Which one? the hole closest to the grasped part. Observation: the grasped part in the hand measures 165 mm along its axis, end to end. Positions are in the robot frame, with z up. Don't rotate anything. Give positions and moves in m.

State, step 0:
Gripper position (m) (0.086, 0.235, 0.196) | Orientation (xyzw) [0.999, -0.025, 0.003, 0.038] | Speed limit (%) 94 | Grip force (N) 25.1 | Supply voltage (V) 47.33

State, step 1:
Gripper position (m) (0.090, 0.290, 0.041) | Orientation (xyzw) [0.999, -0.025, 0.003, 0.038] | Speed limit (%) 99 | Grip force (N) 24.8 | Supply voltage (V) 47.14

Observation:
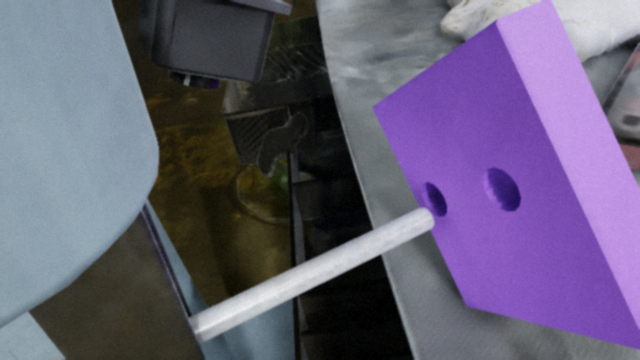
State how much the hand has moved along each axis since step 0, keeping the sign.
(0.004, 0.055, -0.155)
